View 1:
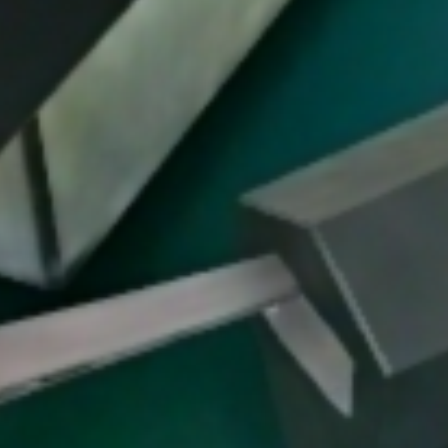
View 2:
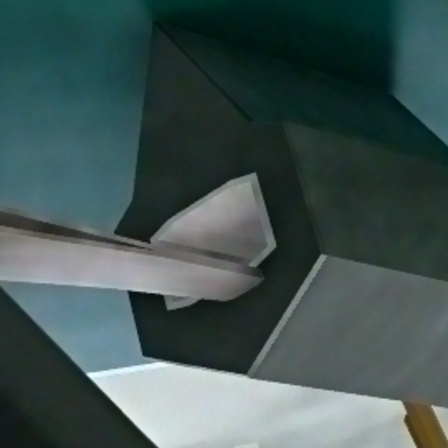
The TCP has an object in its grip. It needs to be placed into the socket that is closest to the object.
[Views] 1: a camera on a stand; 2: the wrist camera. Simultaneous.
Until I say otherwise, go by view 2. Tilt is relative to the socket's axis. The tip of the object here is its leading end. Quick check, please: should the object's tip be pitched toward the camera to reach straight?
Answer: Yes
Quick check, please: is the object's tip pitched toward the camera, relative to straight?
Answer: No
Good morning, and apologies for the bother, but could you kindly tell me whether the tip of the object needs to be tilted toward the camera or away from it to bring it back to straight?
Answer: Toward
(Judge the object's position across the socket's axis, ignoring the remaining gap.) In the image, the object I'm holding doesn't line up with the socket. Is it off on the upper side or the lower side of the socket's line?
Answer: lower
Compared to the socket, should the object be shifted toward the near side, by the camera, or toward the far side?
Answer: Toward the far side, 5.6 mm.
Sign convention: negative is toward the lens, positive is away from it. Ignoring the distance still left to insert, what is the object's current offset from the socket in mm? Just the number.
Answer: -5.6
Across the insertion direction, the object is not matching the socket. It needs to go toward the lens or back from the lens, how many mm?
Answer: Back from the lens, 5.6 mm.
